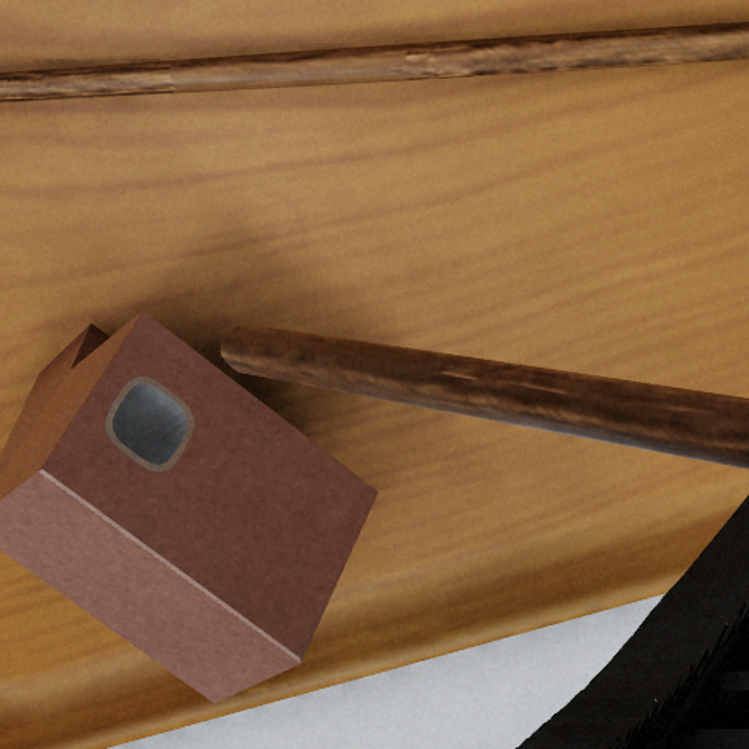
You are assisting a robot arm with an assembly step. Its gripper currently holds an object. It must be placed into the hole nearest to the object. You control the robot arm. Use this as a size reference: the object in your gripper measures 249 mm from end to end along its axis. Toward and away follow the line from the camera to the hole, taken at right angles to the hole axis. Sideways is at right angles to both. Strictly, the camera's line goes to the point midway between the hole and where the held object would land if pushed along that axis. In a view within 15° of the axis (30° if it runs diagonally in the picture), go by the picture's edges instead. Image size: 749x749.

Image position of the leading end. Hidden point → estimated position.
(239, 347)

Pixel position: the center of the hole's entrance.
(150, 423)

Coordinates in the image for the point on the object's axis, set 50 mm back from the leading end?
(440, 381)

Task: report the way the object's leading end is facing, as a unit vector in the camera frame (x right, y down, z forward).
[-0.59, 0.06, 0.80]

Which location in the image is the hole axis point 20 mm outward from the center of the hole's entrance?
(213, 378)

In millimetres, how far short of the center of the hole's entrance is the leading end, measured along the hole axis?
31.4 mm

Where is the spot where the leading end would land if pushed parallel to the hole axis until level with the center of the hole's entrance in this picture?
(137, 421)

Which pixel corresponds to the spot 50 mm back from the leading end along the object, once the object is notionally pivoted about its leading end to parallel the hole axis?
(441, 198)

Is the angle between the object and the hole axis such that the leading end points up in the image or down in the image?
Up

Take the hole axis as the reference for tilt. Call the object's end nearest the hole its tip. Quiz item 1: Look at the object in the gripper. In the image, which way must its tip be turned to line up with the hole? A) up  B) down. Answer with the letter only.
B

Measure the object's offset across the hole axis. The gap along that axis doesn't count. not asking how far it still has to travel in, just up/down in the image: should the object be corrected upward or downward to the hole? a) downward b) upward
a

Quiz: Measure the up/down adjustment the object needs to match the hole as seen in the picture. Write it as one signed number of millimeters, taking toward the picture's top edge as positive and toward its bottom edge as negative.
-1.4 mm

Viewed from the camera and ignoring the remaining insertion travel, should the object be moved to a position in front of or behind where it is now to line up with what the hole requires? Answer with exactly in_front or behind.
behind

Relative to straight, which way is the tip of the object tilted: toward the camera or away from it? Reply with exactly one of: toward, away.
away

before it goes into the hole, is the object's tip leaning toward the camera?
no

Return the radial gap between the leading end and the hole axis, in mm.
2.2 mm

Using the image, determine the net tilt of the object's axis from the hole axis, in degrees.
26 degrees
